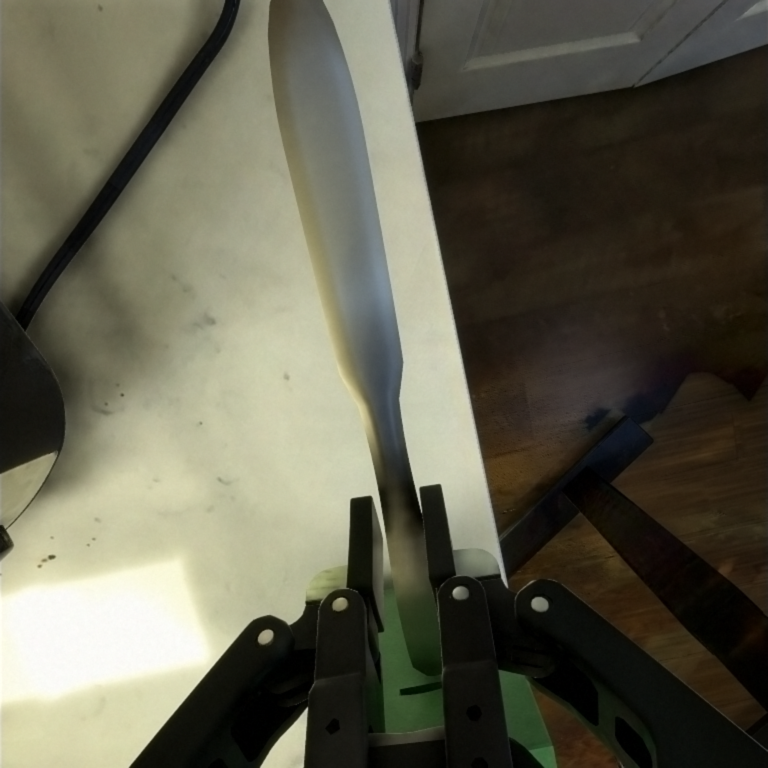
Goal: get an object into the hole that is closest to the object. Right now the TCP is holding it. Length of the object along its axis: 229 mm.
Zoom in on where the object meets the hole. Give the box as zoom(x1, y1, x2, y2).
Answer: zoom(360, 510, 580, 730)
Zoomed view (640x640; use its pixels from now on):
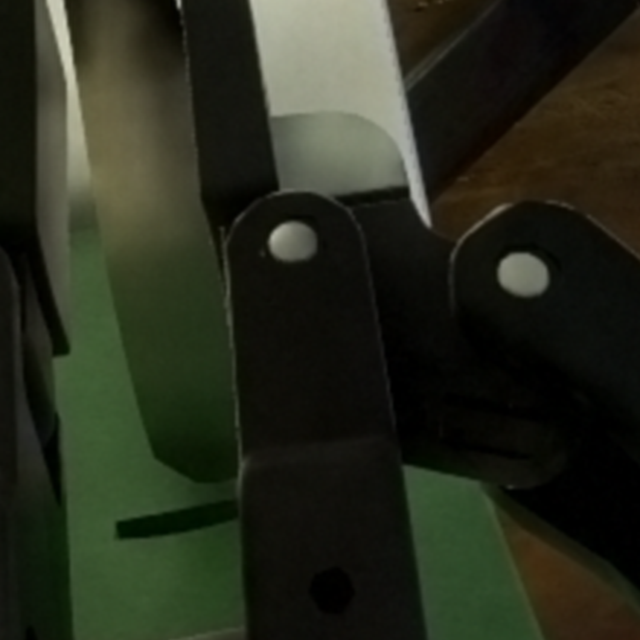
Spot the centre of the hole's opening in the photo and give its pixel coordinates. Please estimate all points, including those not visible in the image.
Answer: (182, 520)
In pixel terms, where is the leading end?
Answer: (217, 474)
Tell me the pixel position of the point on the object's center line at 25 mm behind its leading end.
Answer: (190, 341)
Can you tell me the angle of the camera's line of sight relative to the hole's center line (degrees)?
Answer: 52
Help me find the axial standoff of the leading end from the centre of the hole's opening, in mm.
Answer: 1.0
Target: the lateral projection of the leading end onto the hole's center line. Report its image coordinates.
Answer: (180, 514)
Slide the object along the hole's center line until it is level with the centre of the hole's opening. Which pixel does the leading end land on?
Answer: (219, 480)
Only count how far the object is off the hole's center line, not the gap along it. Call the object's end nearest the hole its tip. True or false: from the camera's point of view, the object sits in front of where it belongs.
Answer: False
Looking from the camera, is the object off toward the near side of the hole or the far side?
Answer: Far side
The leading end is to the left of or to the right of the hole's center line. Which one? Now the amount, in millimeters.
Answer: 6.0 mm right
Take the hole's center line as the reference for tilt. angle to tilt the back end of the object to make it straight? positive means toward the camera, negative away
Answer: -15°
